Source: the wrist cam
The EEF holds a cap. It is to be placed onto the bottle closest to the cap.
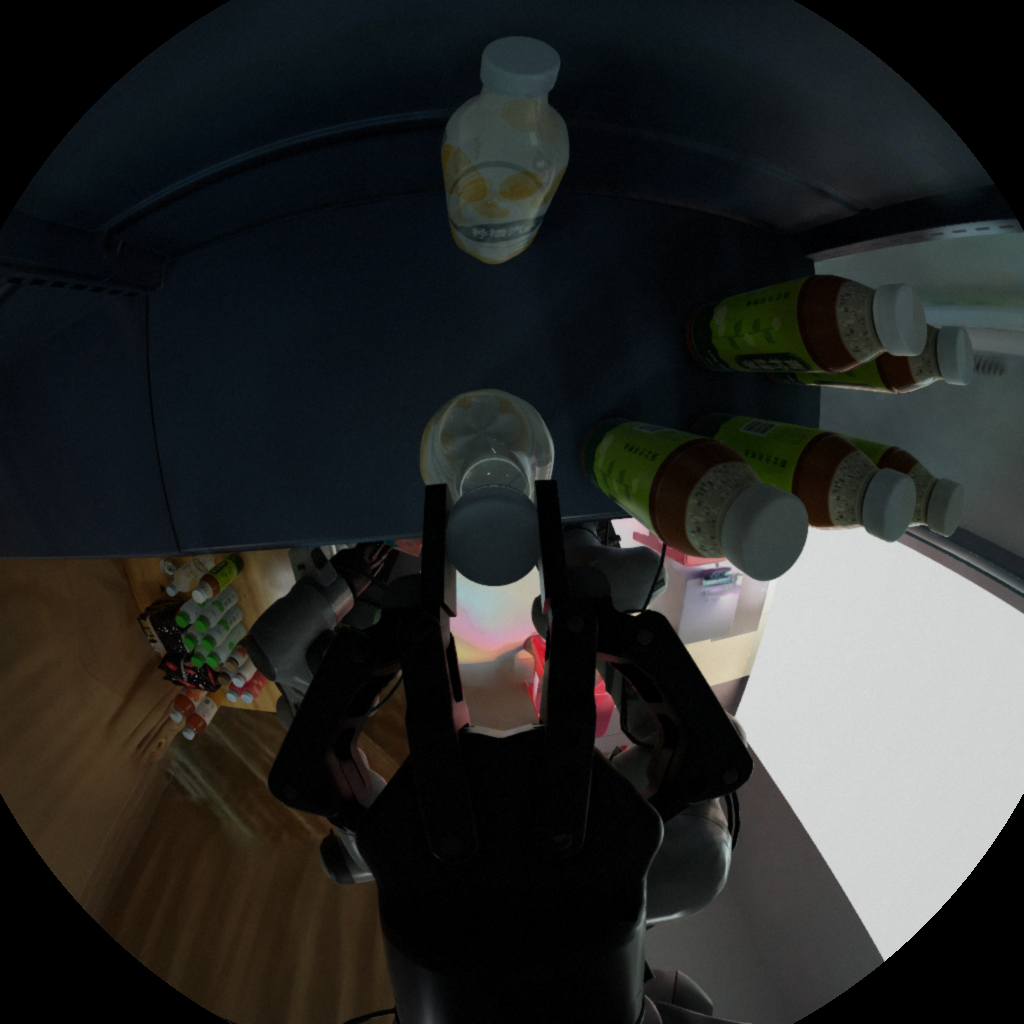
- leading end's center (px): (494,527)
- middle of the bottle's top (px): (494,492)
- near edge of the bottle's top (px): (488,455)
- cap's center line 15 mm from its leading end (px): (494,544)
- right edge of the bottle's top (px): (531,486)
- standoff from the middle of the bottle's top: 2 mm
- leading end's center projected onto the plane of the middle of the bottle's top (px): (494,524)

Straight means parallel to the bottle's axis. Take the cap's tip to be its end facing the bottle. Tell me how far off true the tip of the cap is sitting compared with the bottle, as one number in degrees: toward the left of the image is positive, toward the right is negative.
-3°

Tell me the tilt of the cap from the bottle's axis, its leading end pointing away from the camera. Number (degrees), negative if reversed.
1

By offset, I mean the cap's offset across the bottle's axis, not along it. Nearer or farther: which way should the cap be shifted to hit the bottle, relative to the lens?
Nearer

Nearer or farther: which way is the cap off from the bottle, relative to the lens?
Farther
